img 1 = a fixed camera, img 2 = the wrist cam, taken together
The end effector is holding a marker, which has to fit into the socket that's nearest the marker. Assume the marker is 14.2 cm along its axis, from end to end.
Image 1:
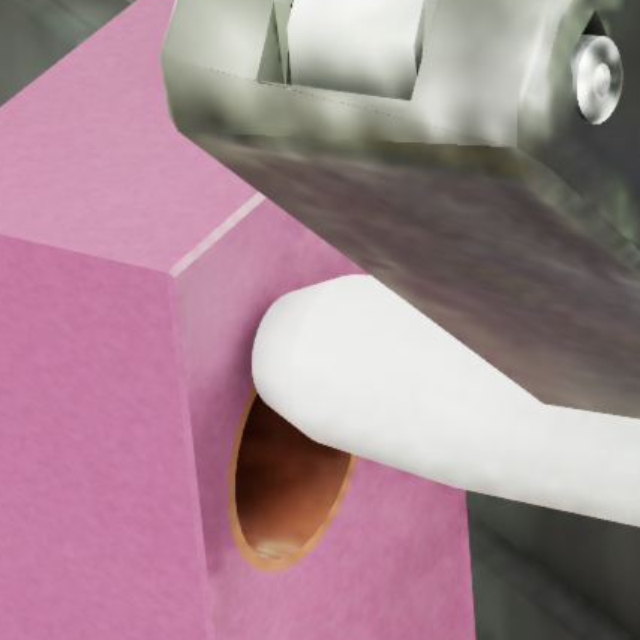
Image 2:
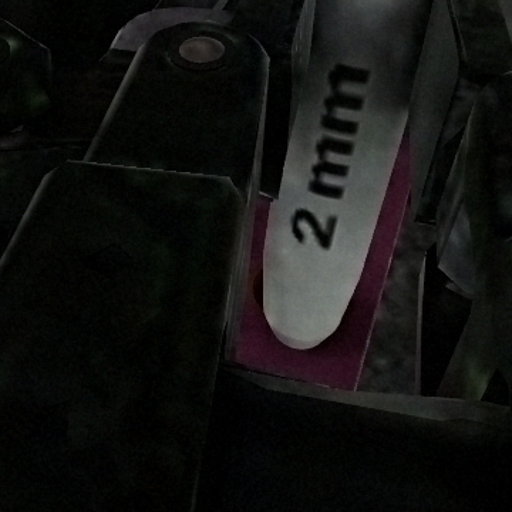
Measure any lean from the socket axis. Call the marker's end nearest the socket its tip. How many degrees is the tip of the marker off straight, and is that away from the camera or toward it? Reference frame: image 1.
3.8°, away from the camera
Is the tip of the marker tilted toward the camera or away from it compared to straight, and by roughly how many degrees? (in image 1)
Away from the camera, 3.8°
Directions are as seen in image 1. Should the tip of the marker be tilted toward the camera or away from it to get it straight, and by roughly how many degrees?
Toward the camera, 3.8°
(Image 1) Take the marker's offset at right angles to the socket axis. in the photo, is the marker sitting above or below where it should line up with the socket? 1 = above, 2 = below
1
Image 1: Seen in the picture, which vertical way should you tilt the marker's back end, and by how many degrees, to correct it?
Down, 2.9°
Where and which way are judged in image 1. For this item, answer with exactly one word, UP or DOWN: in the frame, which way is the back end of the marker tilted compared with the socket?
UP
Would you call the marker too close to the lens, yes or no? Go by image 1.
Yes
